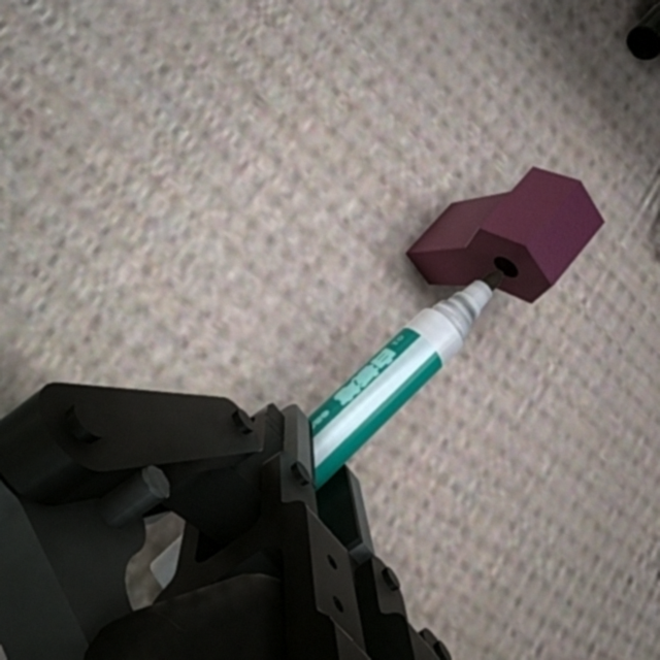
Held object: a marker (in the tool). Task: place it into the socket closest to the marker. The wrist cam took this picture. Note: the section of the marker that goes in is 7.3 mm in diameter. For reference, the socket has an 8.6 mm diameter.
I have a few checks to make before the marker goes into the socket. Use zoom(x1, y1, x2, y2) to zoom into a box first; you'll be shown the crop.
zoom(430, 230, 550, 350)
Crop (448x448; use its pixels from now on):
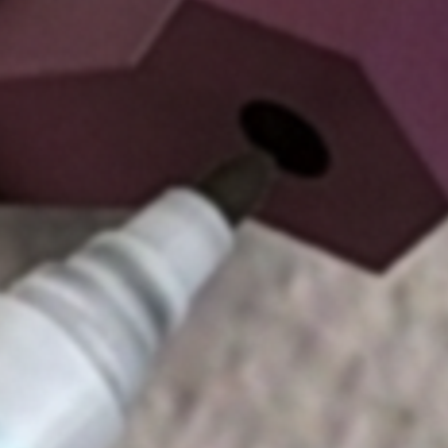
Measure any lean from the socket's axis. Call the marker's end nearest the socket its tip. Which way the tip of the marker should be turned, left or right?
It should be turned to the left.
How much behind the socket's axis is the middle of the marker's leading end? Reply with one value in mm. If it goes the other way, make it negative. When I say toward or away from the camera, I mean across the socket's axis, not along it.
-0.5
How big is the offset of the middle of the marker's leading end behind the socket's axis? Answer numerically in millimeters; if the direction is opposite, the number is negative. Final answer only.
-0.5
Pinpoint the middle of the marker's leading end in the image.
(266, 157)
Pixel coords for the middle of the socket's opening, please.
(284, 139)
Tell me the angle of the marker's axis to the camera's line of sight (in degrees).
60
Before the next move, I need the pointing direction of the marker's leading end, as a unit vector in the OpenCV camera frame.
[0.72, -0.64, 0.27]
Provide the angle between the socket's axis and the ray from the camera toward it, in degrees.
60
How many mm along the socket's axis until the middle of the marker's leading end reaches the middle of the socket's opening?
2.7 mm
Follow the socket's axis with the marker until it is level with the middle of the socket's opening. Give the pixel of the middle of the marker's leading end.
(284, 135)
